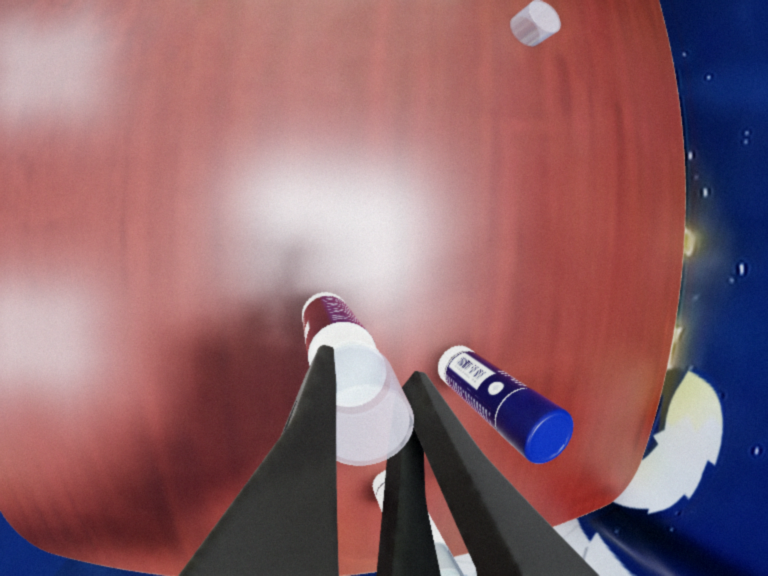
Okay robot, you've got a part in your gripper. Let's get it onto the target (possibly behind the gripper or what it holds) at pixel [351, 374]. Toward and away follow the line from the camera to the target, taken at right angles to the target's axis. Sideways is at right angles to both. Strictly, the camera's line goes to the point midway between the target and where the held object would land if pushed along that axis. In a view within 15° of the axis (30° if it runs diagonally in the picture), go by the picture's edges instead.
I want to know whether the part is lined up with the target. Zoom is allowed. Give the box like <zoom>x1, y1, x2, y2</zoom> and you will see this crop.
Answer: <zoom>280, 310, 430, 460</zoom>
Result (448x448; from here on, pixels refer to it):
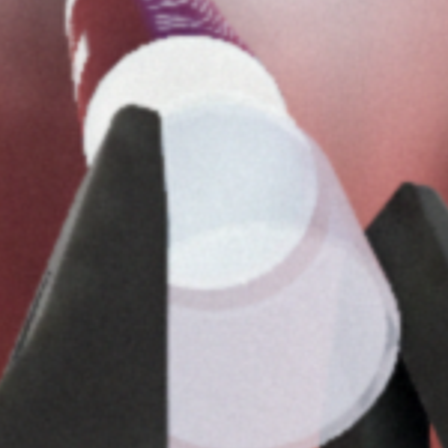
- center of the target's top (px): (212, 194)
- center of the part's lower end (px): (219, 216)
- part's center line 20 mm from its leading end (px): (246, 324)
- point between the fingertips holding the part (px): (258, 183)
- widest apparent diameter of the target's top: 216 px
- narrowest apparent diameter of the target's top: 197 px
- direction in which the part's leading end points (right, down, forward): [-0.19, -0.25, 0.95]
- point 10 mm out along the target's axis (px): (229, 231)
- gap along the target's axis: 2.3 mm
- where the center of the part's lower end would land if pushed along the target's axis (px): (215, 208)
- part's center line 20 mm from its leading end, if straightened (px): (258, 303)
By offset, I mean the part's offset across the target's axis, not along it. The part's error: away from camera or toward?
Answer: Away from the camera.
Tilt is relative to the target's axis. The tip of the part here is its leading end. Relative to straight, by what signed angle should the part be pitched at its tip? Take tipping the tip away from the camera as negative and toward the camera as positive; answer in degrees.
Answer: -4.7°
